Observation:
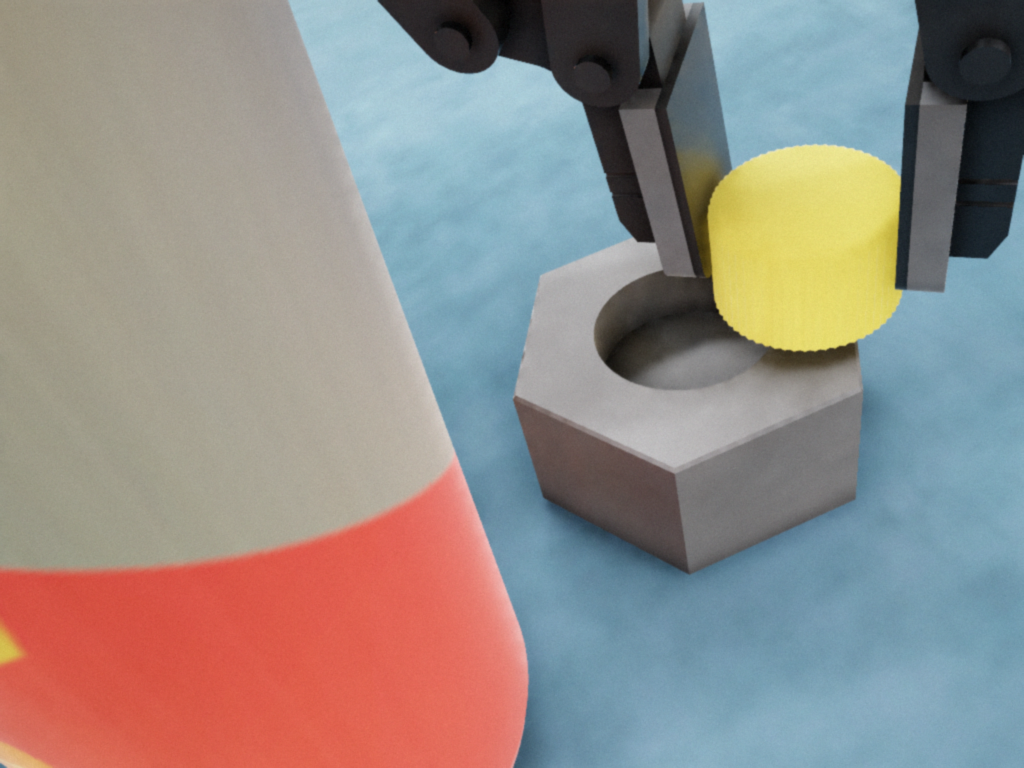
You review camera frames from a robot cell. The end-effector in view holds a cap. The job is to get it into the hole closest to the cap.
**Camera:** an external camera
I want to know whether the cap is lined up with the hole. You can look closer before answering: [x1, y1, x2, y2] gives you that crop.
[414, 70, 1024, 680]
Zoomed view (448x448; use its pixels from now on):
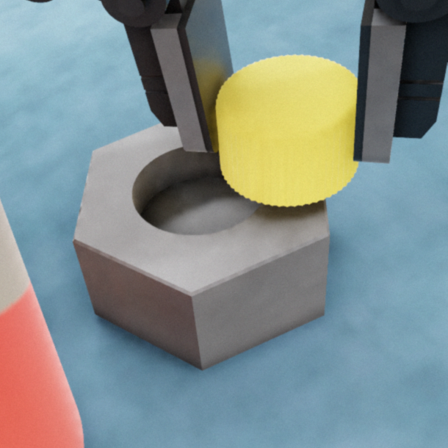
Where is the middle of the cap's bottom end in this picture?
(287, 160)
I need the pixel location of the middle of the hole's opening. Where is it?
(197, 186)
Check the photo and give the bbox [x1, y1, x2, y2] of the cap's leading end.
[220, 118, 358, 207]
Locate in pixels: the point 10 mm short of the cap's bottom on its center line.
(287, 125)
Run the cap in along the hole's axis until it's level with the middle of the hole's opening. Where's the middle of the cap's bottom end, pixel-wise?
(287, 178)
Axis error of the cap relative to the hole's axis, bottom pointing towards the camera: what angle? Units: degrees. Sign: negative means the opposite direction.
-1
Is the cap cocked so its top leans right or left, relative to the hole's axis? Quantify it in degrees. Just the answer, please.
1° left
